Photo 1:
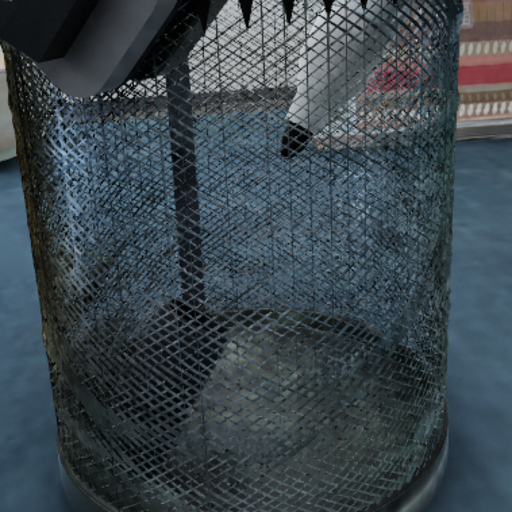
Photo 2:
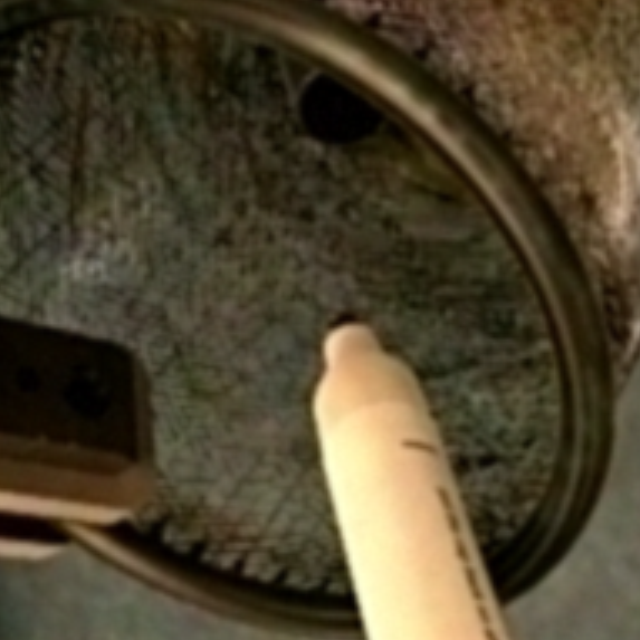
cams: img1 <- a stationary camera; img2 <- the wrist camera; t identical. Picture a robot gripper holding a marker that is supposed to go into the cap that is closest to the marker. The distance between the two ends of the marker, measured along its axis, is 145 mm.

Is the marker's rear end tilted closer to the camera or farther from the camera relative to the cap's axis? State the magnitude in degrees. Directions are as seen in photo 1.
Farther, 2°
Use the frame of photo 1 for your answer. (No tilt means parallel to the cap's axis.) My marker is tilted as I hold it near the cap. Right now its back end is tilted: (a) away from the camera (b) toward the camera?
a
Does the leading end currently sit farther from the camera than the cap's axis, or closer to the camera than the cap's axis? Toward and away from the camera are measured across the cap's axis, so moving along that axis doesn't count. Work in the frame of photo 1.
Closer
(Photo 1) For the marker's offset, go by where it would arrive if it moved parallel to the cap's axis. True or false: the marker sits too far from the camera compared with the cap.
False
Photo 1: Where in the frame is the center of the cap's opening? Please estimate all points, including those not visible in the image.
(198, 317)
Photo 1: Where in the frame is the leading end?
(284, 158)
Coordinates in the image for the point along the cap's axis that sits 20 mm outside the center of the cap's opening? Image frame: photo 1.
(248, 224)
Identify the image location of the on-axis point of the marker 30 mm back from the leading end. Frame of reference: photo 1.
(367, 4)
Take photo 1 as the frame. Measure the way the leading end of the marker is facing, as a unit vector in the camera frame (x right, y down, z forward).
[-0.48, 0.88, -0.02]
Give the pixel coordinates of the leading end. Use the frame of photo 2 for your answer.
(342, 317)
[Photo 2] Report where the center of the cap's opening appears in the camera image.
(345, 105)
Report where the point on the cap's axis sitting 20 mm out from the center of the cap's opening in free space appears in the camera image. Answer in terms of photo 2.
(369, 181)
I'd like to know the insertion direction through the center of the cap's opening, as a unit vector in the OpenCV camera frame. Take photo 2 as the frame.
[-0.18, -0.56, 0.81]
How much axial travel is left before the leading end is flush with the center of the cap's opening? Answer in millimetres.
34 mm
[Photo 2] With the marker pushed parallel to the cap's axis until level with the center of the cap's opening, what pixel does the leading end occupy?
(305, 175)
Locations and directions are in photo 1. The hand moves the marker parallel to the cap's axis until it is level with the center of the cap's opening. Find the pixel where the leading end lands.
(190, 333)
